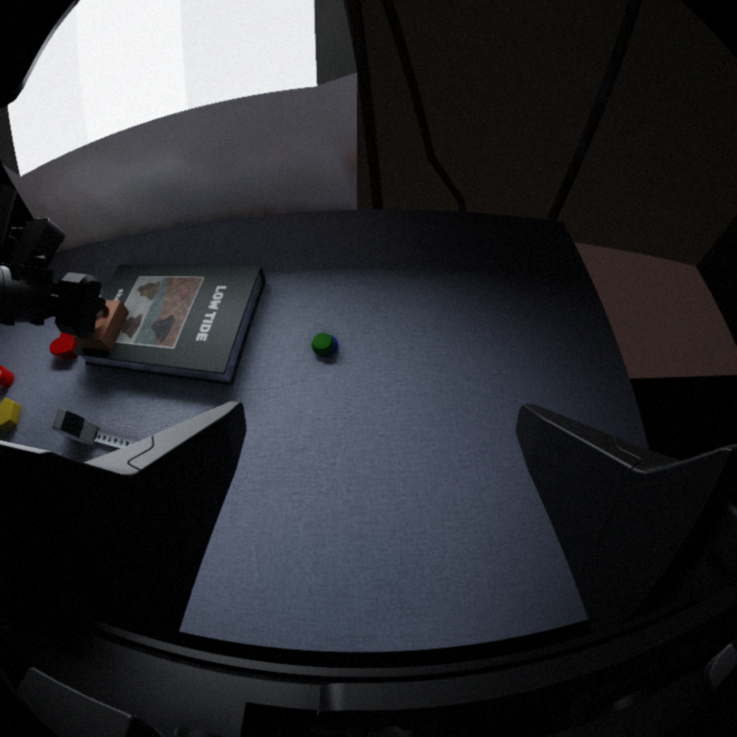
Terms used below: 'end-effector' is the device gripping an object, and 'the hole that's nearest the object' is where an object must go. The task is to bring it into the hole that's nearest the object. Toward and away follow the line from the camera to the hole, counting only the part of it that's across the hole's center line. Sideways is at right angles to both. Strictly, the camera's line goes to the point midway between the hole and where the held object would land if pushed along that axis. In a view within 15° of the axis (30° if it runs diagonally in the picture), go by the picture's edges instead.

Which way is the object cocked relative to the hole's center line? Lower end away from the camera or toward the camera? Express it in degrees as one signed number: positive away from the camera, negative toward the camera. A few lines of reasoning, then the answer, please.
If it were straight, the object would be seen about 53° from end-on
It's seen about 55° from end-on
Its upper end leans 55 - 53 = 2° away from the camera, so its lower end points toward the camera
So: -2
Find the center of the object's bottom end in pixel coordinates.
(96, 315)
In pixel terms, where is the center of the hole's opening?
(97, 317)
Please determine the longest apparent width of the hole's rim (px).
28 px
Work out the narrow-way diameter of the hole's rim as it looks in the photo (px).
16 px
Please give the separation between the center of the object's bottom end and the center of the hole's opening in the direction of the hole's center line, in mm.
4.8 mm
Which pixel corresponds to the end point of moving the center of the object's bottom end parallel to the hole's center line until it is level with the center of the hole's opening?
(98, 317)
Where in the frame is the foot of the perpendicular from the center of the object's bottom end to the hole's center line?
(95, 314)
